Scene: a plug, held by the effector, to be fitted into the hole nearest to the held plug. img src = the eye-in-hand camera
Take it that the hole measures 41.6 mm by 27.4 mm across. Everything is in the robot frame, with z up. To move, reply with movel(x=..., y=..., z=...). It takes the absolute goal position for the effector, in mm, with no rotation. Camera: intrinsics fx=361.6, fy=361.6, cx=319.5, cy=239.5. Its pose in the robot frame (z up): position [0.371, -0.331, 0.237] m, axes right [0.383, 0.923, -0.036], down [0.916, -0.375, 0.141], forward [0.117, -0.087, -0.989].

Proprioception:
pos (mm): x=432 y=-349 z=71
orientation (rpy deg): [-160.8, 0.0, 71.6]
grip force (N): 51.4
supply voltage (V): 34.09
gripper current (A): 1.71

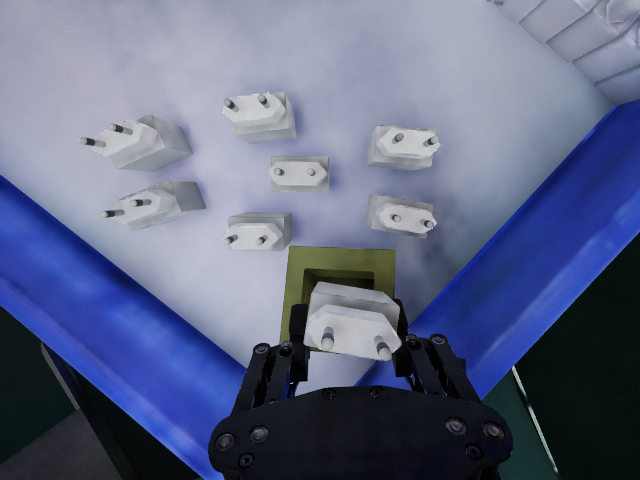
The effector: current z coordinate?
71 mm

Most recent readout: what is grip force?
51.4 N

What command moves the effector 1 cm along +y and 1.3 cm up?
movel(x=432, y=-339, z=84)

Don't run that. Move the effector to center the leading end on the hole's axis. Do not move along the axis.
movel(x=422, y=-353, z=67)
